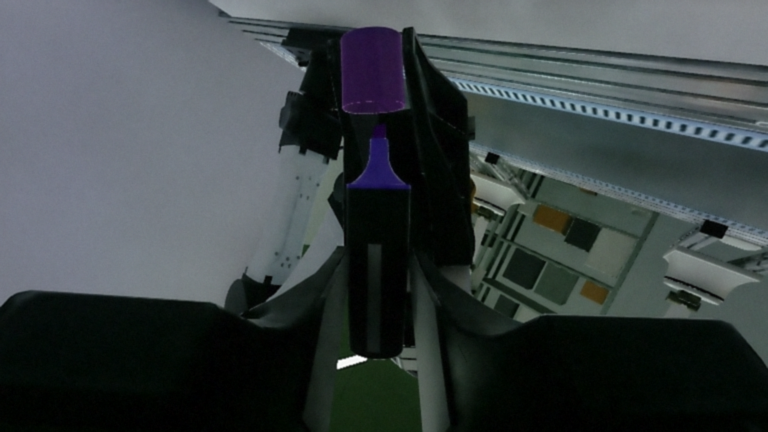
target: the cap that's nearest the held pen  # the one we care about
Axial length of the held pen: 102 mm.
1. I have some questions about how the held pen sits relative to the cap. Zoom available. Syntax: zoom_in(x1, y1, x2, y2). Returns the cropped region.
zoom_in(320, 40, 460, 180)
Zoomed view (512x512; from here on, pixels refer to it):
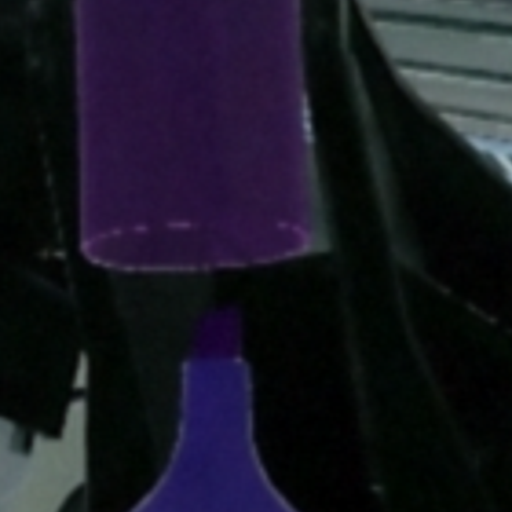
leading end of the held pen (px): [218, 305]
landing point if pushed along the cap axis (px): [216, 245]
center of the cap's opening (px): [196, 247]
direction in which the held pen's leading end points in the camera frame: [0.02, -1.00, -0.07]

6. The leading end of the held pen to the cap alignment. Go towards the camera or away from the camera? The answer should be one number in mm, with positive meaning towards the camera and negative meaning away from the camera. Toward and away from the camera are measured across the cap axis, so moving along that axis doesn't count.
-0.5
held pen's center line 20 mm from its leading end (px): [216, 478]

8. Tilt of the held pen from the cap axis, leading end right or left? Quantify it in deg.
right, 3.0°

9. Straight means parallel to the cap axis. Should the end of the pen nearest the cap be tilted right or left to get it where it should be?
left
